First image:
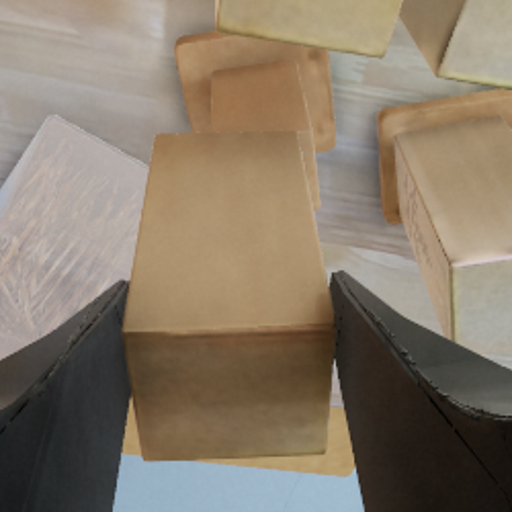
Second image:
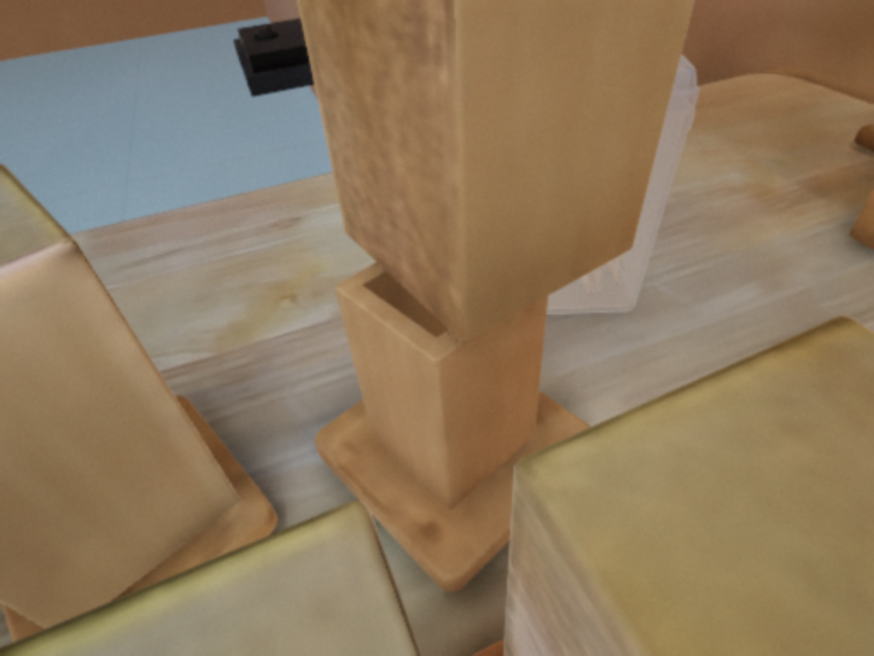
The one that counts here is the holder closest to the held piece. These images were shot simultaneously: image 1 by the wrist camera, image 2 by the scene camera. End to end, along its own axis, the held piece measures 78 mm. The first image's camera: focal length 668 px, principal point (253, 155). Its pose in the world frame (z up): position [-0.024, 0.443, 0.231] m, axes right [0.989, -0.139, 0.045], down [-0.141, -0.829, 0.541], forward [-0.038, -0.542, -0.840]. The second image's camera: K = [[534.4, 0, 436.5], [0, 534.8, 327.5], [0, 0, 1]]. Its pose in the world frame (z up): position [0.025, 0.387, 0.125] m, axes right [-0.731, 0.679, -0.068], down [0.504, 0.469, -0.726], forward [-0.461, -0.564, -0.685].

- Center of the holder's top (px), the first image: (267, 178)
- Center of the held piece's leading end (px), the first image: (228, 191)
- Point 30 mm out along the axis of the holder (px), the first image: (274, 240)
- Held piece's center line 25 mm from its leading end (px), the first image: (229, 242)
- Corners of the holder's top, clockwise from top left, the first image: (208, 144), (313, 129), (322, 210), (225, 224)
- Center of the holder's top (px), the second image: (440, 281)
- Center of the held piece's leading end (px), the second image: (482, 240)
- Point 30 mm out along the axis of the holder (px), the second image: (428, 134)
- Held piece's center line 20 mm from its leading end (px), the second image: (483, 147)
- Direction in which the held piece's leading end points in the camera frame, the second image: [0.06, 0.71, 0.70]
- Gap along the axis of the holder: 0.3 cm
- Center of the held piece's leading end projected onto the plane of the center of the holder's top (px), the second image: (482, 252)
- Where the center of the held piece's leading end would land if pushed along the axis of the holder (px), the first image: (228, 185)
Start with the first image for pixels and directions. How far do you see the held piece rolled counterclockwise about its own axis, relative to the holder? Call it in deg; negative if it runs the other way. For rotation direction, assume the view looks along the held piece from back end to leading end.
-8
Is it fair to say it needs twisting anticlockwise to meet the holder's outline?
Yes
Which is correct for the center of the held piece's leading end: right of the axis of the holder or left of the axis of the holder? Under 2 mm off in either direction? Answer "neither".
Left
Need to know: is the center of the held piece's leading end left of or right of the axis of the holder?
Left
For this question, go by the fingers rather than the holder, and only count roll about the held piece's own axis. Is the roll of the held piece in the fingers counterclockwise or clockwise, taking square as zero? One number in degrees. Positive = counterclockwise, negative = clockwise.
-1
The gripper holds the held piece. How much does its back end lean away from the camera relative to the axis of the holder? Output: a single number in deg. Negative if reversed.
-1
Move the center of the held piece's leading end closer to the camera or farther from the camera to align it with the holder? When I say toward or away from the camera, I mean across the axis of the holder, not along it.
Closer
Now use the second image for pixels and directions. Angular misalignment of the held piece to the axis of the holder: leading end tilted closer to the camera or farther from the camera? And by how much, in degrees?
1° farther
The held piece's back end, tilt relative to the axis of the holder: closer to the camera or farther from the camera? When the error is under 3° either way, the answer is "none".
none
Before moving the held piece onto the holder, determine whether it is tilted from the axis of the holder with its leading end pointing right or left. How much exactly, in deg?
1° left
